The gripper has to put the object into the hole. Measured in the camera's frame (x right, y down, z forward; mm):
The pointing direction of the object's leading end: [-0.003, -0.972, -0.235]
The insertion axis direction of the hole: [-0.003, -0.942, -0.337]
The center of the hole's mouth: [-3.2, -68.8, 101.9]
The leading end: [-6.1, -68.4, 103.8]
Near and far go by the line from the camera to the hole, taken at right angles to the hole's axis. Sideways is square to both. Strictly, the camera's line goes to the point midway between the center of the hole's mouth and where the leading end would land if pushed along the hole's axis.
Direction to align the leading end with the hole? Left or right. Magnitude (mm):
right, 2.8 mm
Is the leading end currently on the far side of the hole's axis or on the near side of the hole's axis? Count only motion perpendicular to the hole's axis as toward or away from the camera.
far side
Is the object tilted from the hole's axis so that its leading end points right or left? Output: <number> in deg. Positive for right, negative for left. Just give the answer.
0
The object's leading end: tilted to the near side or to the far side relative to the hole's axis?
far side
